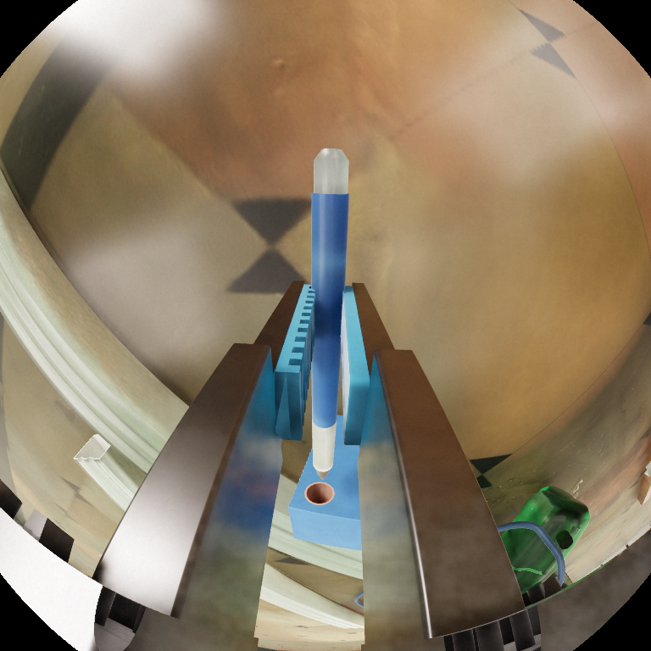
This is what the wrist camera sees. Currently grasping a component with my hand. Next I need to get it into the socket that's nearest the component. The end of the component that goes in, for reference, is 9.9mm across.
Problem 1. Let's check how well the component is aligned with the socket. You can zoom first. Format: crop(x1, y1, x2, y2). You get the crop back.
crop(280, 420, 380, 520)
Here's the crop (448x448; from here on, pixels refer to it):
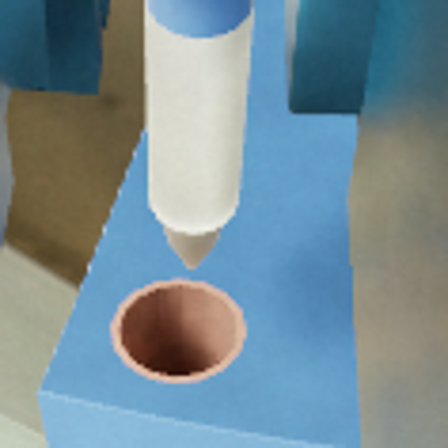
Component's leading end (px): (191, 266)
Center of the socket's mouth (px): (178, 329)
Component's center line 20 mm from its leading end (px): (194, 182)
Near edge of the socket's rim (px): (179, 377)
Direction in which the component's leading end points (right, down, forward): [-0.02, 0.87, 0.50]
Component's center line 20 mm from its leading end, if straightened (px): (189, 159)
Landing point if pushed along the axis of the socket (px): (193, 328)
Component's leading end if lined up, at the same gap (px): (176, 267)

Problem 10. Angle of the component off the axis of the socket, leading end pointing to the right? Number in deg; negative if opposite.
-1

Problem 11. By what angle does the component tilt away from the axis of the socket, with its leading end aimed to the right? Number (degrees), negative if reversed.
-1

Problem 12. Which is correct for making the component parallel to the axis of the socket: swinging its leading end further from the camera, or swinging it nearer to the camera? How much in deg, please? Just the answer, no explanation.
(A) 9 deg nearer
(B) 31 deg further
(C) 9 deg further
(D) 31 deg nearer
A

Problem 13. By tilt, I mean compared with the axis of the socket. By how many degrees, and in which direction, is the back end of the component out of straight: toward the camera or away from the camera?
9°, toward the camera

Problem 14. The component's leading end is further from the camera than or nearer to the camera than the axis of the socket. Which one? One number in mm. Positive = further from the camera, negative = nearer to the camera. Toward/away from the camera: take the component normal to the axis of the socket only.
0.1

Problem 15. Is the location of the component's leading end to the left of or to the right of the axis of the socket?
Right

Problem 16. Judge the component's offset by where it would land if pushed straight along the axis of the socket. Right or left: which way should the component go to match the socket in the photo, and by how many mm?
Left, 1.9 mm
